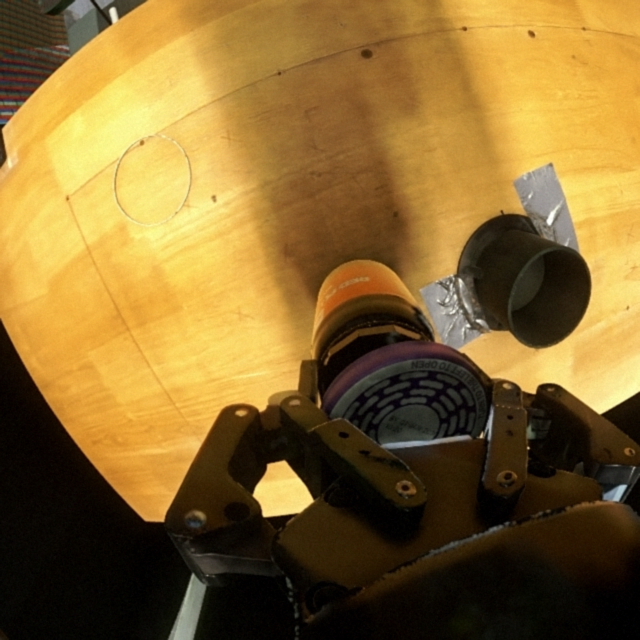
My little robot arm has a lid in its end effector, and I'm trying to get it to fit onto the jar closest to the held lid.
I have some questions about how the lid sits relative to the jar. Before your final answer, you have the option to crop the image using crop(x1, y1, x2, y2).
crop(290, 260, 550, 520)
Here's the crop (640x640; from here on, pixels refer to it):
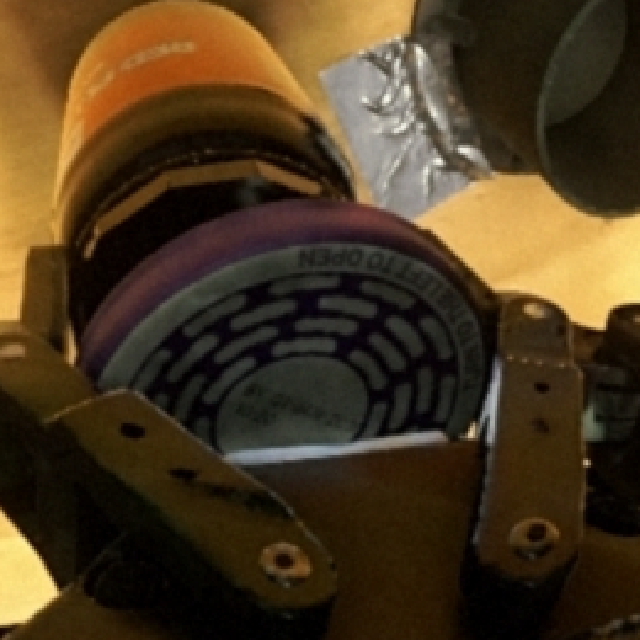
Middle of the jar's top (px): x=228, y=320
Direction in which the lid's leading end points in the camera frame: [-0.01, -0.37, 0.93]
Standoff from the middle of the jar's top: 26.9 mm
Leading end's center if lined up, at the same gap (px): x=247, y=413
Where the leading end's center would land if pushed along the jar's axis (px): x=256, y=297
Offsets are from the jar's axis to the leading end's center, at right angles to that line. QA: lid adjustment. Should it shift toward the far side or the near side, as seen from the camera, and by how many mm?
Far side, 3.6 mm
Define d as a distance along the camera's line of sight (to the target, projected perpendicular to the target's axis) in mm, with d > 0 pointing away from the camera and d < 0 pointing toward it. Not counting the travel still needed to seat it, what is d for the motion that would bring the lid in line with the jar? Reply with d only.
3.6
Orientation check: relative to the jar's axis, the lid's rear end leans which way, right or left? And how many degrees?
3 deg right
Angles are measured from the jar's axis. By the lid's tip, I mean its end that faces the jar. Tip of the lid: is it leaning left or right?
Left.
